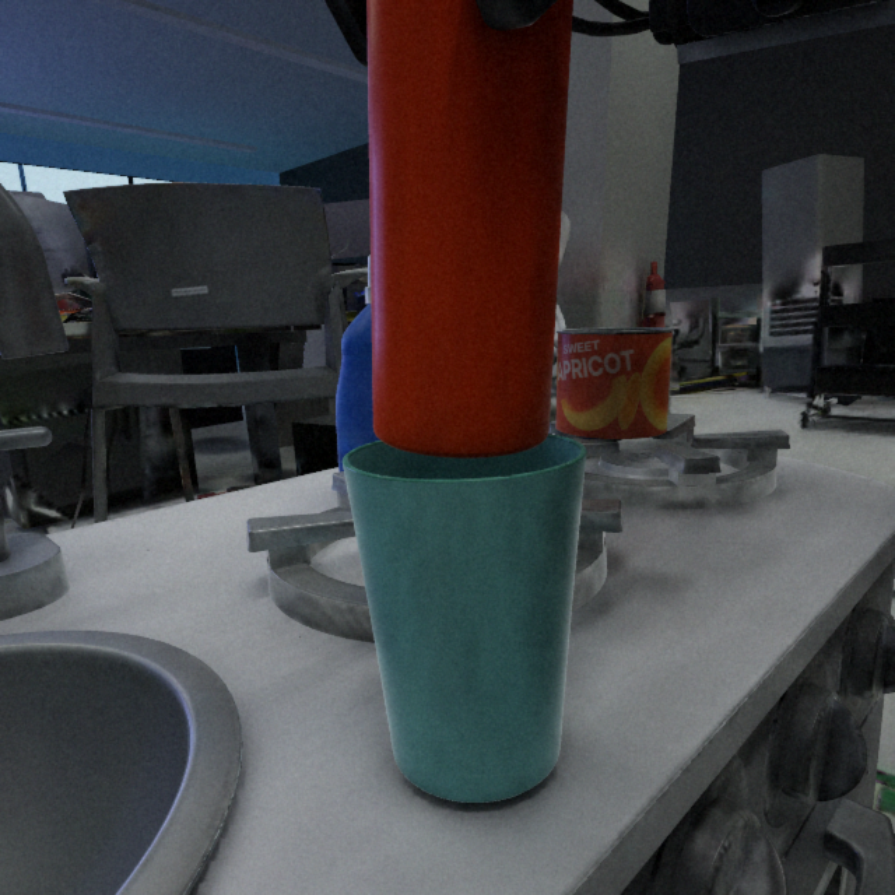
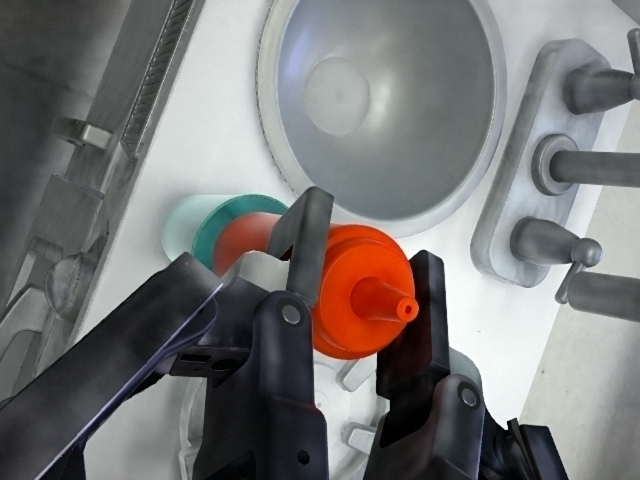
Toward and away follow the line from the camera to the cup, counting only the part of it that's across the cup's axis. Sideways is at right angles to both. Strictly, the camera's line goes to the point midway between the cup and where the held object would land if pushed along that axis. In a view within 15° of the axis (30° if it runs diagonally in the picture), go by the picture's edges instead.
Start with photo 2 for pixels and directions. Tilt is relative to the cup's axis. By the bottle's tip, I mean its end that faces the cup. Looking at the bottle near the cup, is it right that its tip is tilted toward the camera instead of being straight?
No

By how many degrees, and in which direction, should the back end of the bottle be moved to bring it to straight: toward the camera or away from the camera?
6.7°, away from the camera
